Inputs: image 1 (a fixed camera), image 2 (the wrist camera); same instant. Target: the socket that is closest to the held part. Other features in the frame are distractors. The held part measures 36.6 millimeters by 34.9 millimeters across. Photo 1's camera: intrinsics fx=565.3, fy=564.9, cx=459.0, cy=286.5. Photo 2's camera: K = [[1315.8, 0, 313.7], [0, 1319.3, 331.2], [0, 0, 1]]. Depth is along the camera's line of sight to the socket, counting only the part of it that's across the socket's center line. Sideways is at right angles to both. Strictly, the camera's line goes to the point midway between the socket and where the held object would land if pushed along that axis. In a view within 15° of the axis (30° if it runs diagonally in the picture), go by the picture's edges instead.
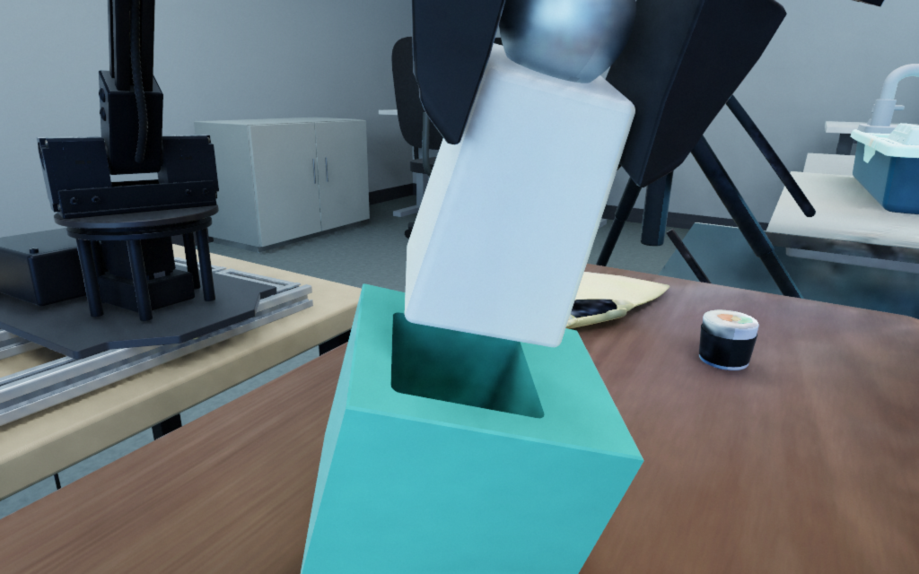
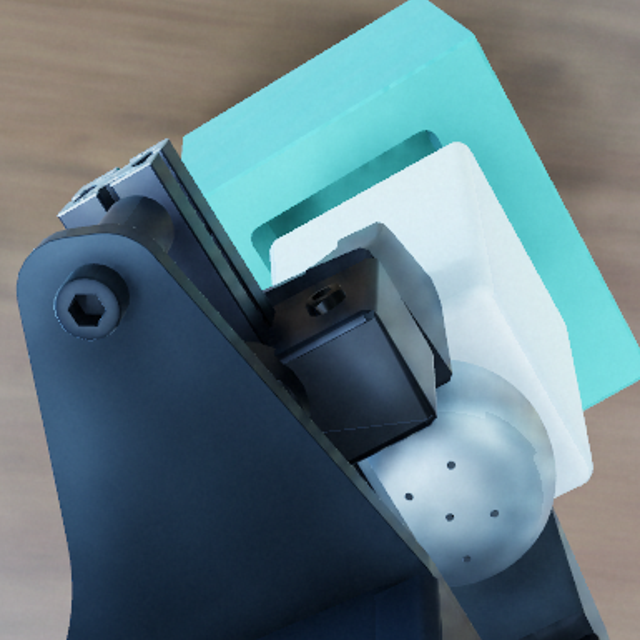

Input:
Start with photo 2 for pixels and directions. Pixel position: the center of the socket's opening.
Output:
(391, 271)
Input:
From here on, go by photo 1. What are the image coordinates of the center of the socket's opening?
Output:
(463, 361)
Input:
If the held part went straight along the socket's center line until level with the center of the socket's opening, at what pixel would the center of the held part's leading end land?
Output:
(456, 352)
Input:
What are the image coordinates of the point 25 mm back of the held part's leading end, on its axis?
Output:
(507, 204)
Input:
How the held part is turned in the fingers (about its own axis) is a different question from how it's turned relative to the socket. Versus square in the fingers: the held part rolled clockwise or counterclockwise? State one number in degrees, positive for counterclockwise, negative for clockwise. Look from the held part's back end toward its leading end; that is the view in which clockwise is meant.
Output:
0
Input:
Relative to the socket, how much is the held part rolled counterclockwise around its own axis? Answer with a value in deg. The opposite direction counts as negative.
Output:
0
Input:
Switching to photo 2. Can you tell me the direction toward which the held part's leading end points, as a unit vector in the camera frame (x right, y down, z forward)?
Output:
[0.03, -0.36, 0.93]
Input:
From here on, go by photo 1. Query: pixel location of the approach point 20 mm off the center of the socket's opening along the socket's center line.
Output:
(487, 294)
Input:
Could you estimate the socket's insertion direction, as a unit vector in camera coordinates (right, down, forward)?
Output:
[-0.29, 0.86, 0.42]
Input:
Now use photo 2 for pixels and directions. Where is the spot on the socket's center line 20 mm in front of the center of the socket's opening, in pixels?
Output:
(408, 310)
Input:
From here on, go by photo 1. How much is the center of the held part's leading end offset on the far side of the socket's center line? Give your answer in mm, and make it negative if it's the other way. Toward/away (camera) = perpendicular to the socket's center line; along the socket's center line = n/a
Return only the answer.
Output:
3
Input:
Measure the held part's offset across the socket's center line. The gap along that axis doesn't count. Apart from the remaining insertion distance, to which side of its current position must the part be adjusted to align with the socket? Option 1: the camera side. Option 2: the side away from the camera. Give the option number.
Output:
1
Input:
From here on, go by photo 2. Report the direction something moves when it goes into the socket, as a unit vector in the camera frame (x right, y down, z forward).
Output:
[-0.08, -0.35, 0.93]
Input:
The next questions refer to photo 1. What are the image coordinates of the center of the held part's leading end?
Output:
(477, 294)
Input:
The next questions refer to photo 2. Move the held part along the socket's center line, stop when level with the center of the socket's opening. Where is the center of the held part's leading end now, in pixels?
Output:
(403, 254)
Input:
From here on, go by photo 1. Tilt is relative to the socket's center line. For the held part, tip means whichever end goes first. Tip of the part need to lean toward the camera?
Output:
Yes
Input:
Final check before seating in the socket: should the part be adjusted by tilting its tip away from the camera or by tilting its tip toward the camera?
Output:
It should be adjusted by tilting its tip 6° toward the camera.
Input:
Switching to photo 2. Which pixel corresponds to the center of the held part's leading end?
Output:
(418, 287)
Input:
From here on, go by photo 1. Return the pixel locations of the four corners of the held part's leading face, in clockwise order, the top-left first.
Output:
(406, 246), (534, 272), (560, 351), (403, 324)
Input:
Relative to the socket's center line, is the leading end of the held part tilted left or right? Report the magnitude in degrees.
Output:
Right, 1°
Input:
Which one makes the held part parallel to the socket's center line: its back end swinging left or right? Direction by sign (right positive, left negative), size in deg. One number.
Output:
1
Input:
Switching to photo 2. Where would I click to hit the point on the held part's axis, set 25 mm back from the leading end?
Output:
(426, 346)
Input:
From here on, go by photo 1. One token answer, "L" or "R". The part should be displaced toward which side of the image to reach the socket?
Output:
R
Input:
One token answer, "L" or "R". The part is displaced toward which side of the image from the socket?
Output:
L
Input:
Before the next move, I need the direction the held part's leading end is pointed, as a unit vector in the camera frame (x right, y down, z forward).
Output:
[-0.26, 0.82, 0.51]
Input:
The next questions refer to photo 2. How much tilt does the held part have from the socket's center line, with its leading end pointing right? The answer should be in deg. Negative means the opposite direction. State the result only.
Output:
6
